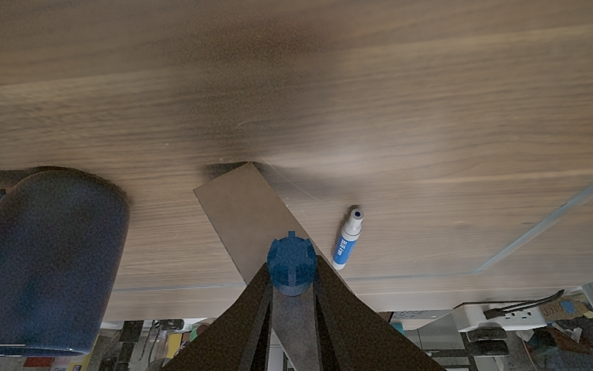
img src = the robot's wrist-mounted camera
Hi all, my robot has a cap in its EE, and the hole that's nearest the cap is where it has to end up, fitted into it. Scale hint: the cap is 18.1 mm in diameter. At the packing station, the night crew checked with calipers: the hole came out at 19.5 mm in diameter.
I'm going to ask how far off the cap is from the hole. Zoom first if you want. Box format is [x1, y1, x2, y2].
[230, 200, 380, 350]
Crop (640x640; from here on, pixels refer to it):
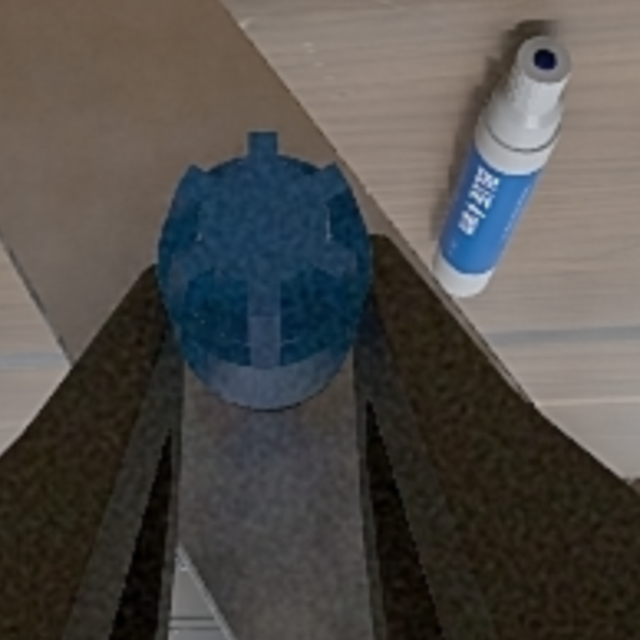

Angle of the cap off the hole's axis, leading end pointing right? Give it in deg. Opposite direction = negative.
0.3

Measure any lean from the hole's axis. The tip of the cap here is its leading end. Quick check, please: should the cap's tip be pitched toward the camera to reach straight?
Yes

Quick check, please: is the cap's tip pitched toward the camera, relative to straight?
No

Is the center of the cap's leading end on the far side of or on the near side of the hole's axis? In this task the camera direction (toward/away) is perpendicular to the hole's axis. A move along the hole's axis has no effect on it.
near side

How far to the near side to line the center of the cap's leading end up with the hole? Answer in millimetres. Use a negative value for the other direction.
-6

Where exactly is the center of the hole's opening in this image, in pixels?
(267, 325)

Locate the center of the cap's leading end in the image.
(265, 313)

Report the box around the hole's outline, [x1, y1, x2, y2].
[185, 245, 349, 411]

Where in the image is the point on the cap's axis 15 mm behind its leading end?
(264, 270)

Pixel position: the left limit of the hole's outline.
(185, 325)

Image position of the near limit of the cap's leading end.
(265, 409)

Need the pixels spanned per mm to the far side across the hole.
8.5

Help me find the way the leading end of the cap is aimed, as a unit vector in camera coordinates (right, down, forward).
[-0.01, 0.53, 0.85]

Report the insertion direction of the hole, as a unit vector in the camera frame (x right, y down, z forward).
[-0.01, 0.58, 0.82]

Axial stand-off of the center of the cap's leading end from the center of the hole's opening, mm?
24 mm

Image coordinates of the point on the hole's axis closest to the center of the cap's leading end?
(268, 252)

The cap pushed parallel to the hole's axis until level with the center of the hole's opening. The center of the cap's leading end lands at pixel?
(265, 379)
